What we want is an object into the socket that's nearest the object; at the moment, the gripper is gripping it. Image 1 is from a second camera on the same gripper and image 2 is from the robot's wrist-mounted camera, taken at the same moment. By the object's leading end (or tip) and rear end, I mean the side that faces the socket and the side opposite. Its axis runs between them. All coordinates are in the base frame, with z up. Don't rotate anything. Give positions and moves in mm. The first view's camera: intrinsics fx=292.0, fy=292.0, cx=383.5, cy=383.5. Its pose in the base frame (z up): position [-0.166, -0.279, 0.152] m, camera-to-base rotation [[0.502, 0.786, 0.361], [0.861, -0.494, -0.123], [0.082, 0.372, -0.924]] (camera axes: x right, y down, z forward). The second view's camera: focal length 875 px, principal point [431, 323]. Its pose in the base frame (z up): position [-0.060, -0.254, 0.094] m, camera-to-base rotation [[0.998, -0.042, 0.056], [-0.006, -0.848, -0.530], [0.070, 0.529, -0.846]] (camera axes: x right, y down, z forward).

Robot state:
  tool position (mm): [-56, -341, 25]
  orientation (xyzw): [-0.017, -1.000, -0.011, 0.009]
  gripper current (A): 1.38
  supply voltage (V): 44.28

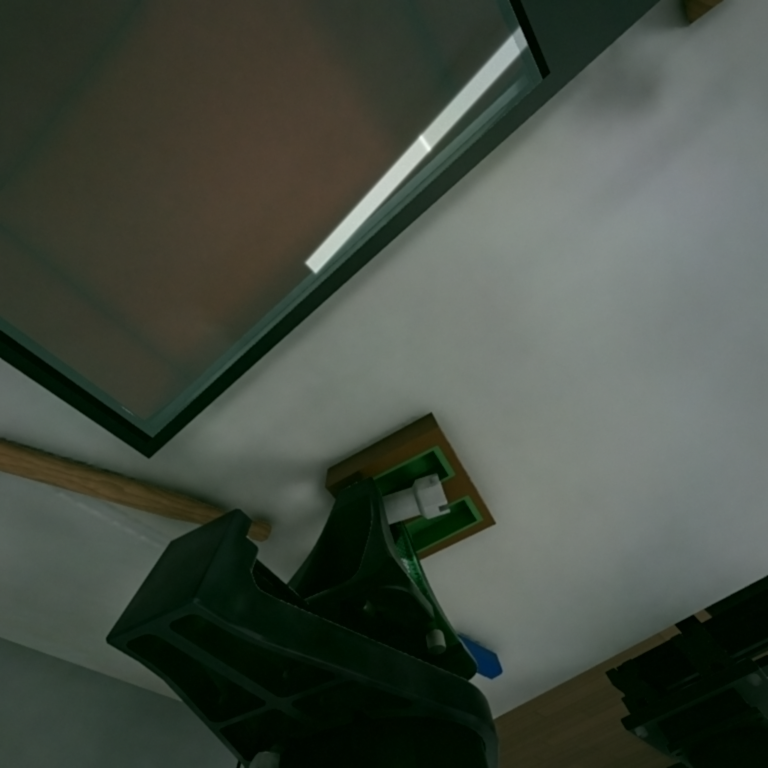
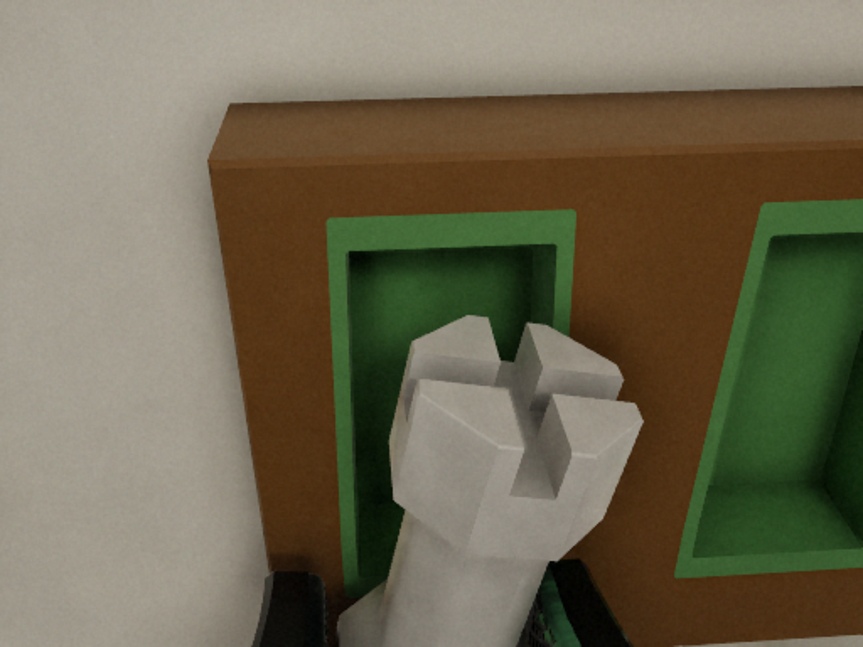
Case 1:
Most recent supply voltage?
44.28 V
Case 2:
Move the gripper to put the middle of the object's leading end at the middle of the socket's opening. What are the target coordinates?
[-56, -336, 22]
